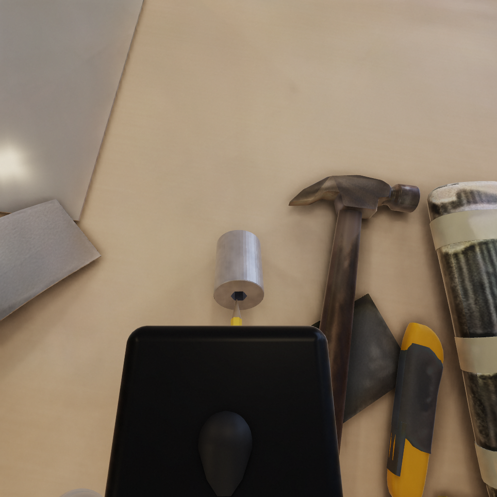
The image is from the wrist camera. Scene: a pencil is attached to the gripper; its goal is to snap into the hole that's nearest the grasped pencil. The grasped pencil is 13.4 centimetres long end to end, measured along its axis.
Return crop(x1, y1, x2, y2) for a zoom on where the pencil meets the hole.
crop(190, 240, 290, 340)
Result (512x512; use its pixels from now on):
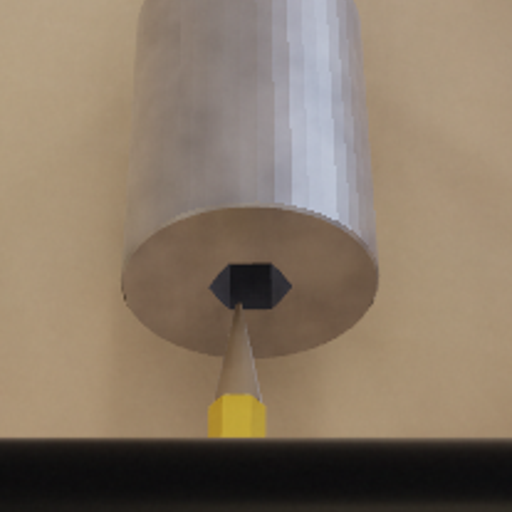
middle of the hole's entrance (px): (250, 286)
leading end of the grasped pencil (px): (238, 304)
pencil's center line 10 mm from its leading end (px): (237, 366)
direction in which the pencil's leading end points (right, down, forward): [-0.01, -0.77, 0.64]
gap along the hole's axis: 3.4 mm
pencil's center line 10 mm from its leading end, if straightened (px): (238, 363)
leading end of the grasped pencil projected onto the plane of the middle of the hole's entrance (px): (238, 285)
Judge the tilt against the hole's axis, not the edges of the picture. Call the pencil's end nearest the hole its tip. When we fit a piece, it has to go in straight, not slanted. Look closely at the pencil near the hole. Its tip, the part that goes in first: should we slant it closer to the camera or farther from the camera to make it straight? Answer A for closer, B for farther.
B
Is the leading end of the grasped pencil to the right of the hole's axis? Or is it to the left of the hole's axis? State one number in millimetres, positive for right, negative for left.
-1.7
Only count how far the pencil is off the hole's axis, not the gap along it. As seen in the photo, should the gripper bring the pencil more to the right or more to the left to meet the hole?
It should bring it more to the right.
